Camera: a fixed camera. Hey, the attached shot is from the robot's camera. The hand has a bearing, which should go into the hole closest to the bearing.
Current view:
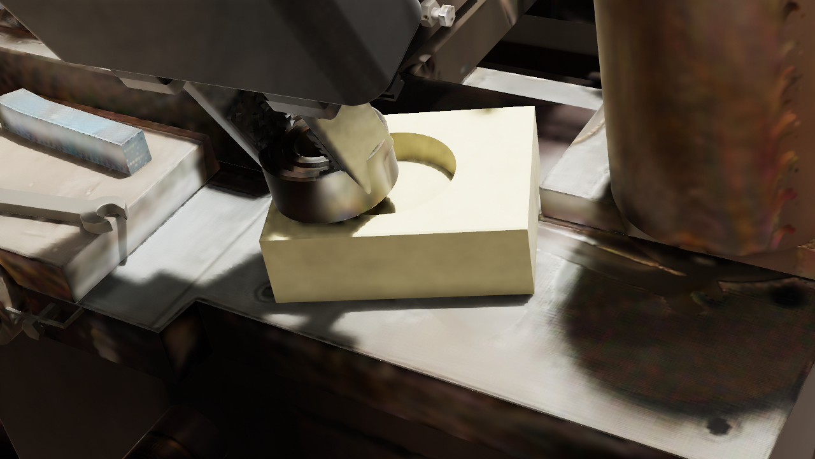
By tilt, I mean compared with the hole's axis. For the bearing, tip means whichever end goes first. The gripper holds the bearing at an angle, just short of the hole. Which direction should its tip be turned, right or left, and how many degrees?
Left, 4 degrees
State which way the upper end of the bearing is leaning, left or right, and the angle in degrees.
Left, 4 degrees
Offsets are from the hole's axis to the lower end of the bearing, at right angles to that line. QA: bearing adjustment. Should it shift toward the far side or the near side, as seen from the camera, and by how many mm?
Far side, 5 mm
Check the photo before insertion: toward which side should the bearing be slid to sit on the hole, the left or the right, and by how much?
The right, 21 mm
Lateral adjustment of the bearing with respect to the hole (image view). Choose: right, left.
Right
